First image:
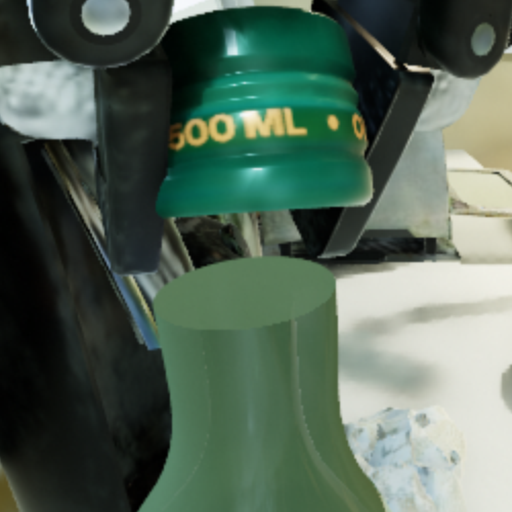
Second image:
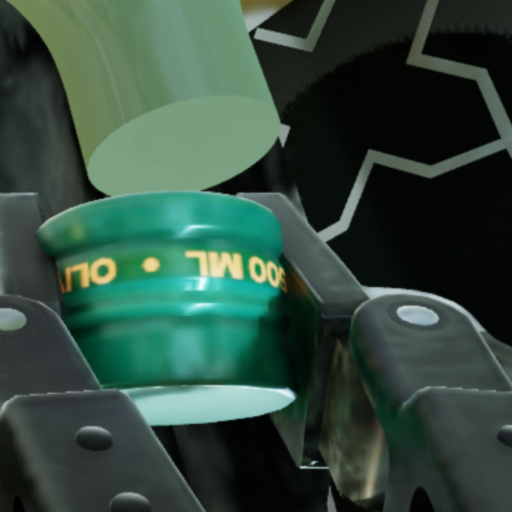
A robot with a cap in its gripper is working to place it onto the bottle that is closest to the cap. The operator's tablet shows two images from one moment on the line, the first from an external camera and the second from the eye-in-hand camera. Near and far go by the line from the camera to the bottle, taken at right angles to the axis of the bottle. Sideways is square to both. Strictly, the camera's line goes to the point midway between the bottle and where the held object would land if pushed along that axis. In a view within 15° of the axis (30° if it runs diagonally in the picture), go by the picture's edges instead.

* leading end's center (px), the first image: (262, 210)
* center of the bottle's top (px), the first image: (243, 287)
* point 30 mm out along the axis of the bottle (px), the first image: (194, 58)
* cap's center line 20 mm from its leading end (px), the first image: (240, 66)
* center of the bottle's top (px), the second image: (183, 151)
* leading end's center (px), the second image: (153, 227)
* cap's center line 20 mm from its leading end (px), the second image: (166, 382)
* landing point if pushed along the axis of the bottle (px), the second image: (136, 169)
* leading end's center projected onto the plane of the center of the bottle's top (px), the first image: (271, 271)

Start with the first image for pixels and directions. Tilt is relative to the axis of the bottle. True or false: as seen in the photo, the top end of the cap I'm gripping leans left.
False

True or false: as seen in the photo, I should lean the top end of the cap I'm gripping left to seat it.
True

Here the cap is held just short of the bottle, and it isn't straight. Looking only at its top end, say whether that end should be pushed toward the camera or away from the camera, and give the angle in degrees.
Toward the camera, 12.2°

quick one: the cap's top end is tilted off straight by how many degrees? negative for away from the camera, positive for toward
-12.2°

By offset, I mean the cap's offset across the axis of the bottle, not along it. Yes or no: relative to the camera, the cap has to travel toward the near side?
Yes

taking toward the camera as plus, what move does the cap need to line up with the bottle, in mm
+4.9 mm

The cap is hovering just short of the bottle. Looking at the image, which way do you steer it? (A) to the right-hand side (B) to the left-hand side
B

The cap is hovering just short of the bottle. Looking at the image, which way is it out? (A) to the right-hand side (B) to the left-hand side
A
